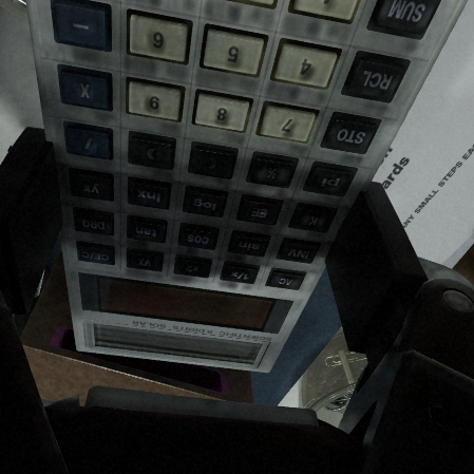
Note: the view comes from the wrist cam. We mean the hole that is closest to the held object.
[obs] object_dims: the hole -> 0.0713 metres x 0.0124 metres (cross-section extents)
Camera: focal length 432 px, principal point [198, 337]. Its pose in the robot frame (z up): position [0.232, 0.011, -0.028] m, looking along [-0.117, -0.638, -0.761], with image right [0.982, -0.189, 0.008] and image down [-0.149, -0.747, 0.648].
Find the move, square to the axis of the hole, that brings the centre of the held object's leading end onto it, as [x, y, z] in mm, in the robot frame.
[-4.7, 3.1, -15.3]
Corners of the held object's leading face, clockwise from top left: [83, 326], [267, 349], [269, 373], [77, 351]
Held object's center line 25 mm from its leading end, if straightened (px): [201, 298]
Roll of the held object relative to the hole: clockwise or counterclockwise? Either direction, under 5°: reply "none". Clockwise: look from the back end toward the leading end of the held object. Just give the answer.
none
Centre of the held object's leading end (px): [175, 350]
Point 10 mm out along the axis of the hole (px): [152, 344]
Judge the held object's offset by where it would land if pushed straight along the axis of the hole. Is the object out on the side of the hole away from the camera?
No
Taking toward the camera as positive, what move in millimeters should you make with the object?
-13.5 mm
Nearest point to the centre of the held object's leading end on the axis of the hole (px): [163, 320]
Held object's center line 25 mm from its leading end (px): [183, 306]
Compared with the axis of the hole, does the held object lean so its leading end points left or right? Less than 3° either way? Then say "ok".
Right
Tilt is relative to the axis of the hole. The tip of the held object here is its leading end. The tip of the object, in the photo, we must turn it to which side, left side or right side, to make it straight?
left
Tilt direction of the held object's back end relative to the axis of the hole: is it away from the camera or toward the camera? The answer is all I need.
Toward
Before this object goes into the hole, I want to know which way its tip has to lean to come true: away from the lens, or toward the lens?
Toward the lens
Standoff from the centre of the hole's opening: 23.7 mm
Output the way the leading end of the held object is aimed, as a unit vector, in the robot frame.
[-0.32, -0.92, -0.23]
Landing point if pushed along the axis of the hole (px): [155, 390]
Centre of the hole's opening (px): [145, 360]
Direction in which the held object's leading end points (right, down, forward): [-0.15, 0.58, 0.80]
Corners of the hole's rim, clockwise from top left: [65, 327], [220, 372], [222, 392], [57, 347]
